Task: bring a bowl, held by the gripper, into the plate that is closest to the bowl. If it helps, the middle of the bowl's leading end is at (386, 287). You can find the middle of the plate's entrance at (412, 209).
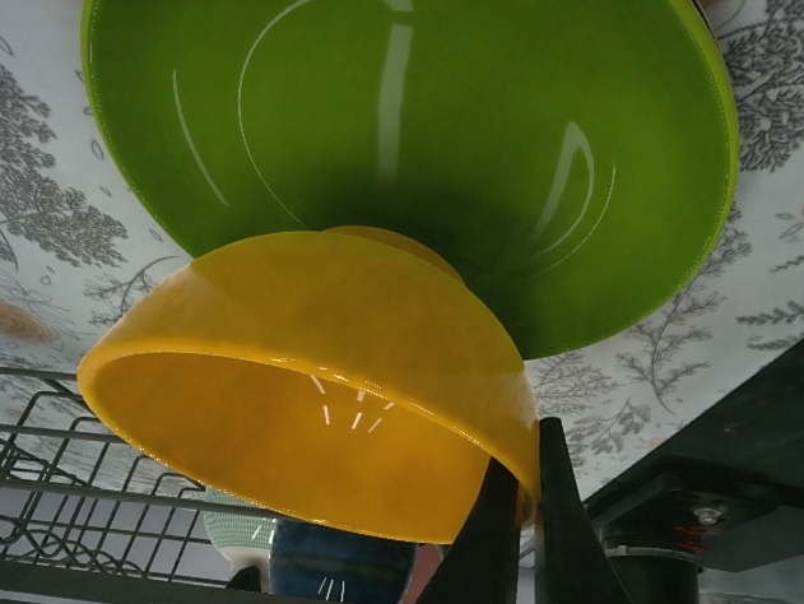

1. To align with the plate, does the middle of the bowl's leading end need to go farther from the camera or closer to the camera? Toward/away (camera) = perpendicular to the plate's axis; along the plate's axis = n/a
closer
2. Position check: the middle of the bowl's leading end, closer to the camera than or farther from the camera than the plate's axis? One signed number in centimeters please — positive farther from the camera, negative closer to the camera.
3.34
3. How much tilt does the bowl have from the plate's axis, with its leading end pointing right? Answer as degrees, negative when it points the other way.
5
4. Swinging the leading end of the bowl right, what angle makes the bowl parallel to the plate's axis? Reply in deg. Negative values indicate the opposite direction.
-5
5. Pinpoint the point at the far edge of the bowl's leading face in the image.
(375, 331)
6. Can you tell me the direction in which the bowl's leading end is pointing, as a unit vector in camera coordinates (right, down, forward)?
[0.19, -0.84, 0.51]
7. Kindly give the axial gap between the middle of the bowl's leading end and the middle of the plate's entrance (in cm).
0.22 cm
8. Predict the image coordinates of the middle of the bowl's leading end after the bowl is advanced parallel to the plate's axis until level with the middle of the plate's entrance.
(387, 281)
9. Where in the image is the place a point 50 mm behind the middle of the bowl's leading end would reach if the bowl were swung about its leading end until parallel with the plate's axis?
(347, 443)
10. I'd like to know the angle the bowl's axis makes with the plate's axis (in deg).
5°
